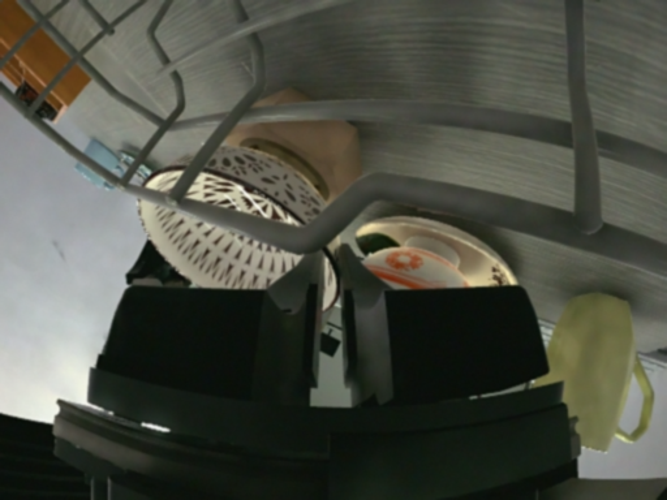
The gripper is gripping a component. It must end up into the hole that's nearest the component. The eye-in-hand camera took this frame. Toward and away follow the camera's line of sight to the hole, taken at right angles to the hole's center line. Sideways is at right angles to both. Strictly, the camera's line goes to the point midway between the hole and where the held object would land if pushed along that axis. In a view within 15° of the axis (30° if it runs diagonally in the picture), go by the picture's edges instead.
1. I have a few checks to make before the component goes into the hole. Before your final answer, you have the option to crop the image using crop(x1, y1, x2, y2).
crop(180, 110, 390, 320)
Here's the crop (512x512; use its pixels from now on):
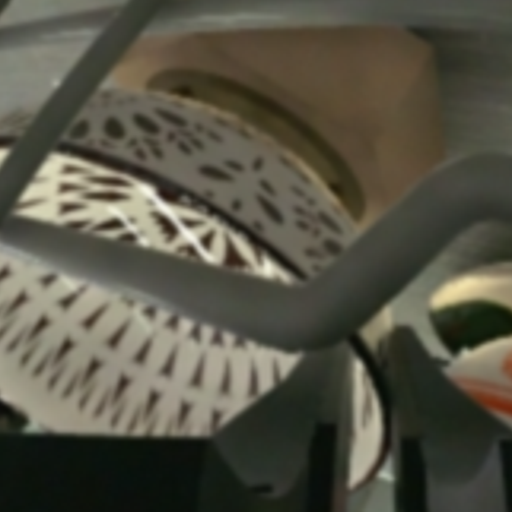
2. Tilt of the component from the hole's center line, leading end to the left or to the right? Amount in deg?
Left, 1°
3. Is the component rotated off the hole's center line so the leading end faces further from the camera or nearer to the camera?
Further
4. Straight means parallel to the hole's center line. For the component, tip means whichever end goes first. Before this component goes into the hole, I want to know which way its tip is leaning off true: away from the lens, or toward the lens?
Away from the lens
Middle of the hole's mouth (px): (250, 156)
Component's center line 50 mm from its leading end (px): (140, 330)
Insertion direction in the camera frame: [0.45, -0.85, 0.26]
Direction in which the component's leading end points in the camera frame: [0.26, -0.76, 0.60]
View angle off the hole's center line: 67°
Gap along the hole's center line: 10.0 mm
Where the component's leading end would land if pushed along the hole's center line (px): (249, 154)
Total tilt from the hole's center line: 23°
